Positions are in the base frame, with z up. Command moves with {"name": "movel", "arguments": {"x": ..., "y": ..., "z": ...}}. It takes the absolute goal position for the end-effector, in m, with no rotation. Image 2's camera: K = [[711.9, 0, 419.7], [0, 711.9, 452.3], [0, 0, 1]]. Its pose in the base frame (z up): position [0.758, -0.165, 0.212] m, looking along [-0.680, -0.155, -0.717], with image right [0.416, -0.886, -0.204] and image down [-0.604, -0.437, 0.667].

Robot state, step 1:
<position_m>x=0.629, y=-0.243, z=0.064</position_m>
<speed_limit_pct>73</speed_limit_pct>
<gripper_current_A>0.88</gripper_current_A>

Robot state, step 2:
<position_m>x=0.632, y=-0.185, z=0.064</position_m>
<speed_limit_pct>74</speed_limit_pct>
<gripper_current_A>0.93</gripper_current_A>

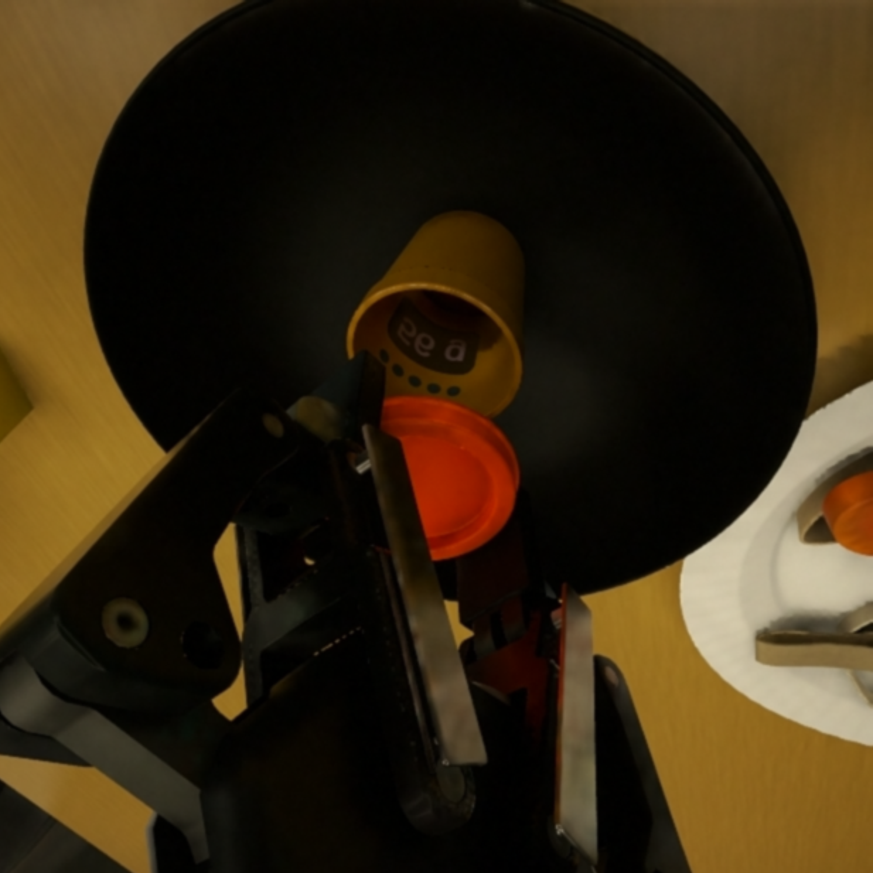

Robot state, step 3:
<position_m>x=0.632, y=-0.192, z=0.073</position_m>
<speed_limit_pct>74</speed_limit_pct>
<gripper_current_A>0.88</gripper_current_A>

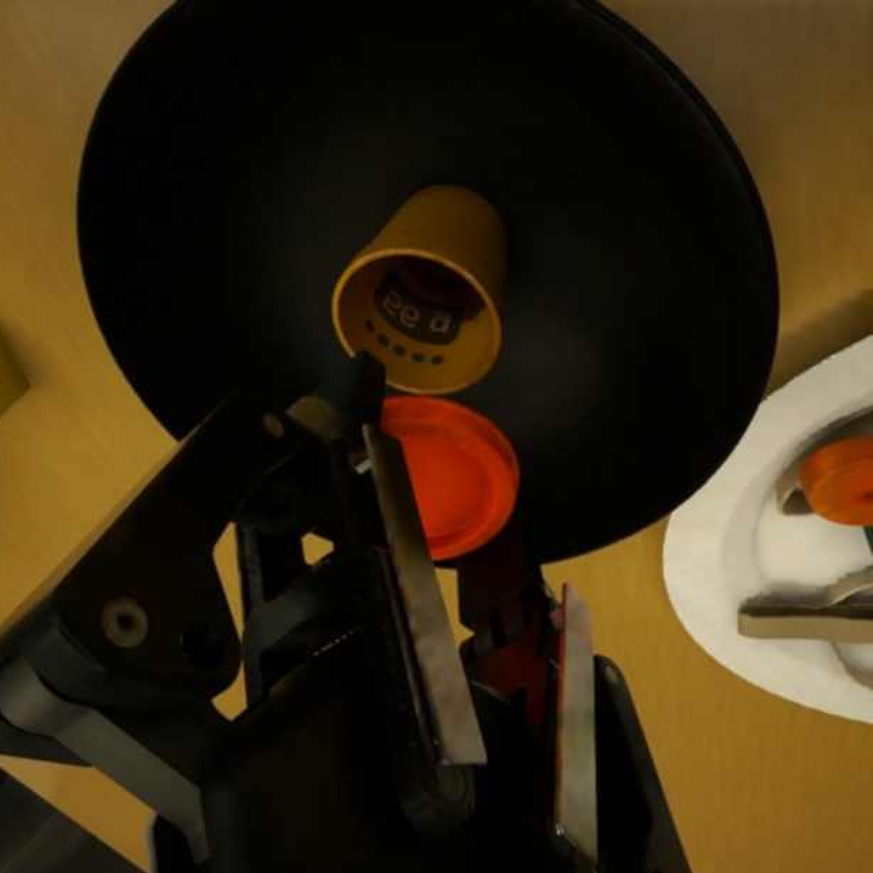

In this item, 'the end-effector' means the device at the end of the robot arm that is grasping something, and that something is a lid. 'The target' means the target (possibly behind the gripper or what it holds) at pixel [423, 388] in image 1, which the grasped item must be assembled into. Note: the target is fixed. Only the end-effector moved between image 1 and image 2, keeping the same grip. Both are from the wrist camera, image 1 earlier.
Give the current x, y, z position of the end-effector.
x=0.632, y=-0.192, z=0.073
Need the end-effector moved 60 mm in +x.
{"name": "movel", "arguments": {"x": 0.692, "y": -0.192, "z": 0.073}}
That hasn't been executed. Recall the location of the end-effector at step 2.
x=0.632, y=-0.185, z=0.064
